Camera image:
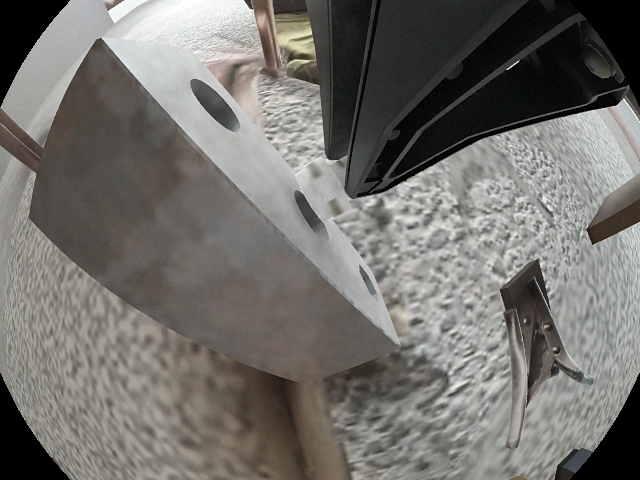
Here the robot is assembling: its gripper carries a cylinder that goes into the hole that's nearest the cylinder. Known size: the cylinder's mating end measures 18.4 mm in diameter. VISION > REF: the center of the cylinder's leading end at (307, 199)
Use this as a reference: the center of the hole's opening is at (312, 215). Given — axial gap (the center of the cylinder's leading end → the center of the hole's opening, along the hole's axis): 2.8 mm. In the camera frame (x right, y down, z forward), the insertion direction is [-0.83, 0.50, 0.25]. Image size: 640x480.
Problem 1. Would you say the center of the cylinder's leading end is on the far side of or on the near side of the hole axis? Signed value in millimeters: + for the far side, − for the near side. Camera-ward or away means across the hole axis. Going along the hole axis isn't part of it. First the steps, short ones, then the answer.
Leading end at (307, 199), hole at (312, 215)
Gap along the axis ≈ 2.8 mm
Pushed straight in, it lands at (300, 204)
Its miss has a component of 3.9 px to the near side
Scale that way ≈ 0.74 px/mm
Offset = 3.9 / 0.74 = 5.3 mm
Answer: -5.3
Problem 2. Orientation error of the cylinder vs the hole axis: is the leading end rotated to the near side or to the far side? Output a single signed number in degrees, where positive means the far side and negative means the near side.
-8
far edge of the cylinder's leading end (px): (309, 199)
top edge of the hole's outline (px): (295, 190)
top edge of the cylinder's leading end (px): (293, 175)
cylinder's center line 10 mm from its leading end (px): (336, 182)
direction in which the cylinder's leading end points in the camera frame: [-0.86, 0.49, 0.11]
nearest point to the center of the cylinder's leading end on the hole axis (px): (319, 211)
